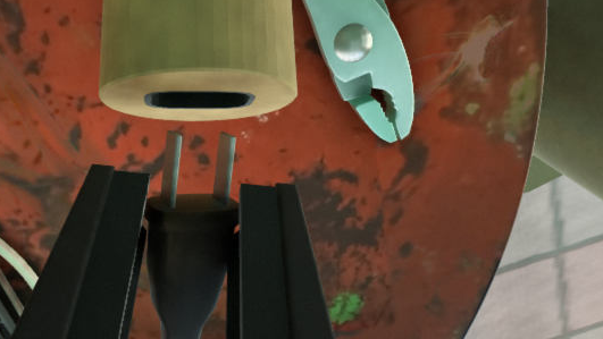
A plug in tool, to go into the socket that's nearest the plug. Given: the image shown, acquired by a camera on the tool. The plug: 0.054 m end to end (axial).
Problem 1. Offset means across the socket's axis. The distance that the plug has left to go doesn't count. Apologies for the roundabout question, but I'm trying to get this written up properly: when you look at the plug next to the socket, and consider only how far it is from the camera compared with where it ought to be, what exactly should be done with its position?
Move it farther from the camera
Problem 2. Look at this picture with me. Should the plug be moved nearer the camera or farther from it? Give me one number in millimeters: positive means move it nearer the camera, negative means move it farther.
-8.1 mm
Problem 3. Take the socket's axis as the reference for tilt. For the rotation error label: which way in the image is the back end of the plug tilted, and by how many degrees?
Left, 7°
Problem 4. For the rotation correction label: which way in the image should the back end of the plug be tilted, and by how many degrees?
Right, 7°
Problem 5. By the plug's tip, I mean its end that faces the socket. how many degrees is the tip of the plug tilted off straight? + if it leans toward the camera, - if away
+20°
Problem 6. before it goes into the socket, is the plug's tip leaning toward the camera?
yes
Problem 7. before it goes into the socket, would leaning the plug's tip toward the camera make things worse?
yes
